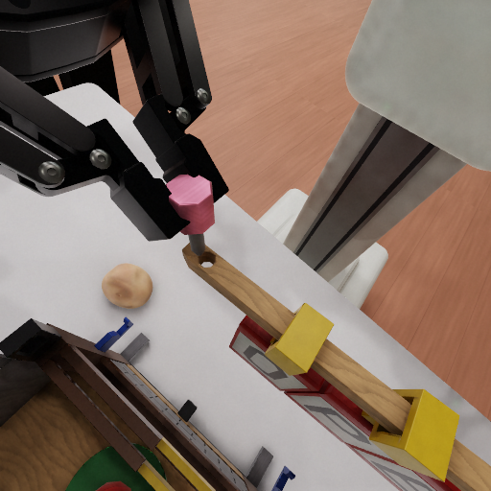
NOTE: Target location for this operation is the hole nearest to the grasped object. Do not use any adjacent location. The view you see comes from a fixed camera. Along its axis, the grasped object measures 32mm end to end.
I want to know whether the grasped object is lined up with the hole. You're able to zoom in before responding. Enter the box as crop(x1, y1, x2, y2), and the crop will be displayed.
crop(150, 180, 260, 290)
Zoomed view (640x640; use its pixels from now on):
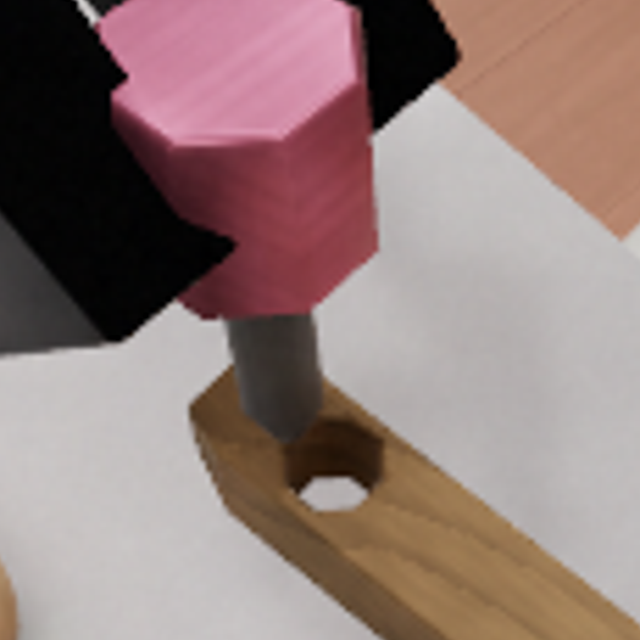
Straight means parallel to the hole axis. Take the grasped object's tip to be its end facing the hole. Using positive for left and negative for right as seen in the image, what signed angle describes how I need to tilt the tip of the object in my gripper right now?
5°
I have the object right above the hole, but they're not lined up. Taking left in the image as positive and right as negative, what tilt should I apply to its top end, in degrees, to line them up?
-5°
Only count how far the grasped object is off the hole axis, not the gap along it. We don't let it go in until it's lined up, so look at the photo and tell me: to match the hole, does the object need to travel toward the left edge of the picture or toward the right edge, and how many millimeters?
Toward the right edge, 2.9 mm
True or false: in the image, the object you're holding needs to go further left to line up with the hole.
False
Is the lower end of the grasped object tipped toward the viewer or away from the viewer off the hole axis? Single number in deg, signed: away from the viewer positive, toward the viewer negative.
-7
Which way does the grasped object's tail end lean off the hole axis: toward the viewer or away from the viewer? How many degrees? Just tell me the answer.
7° away
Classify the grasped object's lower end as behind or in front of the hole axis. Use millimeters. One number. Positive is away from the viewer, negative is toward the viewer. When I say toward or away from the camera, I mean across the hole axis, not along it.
1.3
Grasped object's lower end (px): (288, 430)
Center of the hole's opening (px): (334, 464)
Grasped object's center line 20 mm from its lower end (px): (253, 218)
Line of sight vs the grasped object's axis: 35°
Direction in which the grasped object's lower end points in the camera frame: [-0.05, 0.59, 0.81]
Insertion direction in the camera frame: [-0.14, 0.48, 0.86]
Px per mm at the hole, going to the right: 15.5
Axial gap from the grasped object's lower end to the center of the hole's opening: 2.2 mm
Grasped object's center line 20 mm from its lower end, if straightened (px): (283, 256)
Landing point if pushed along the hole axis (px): (289, 445)
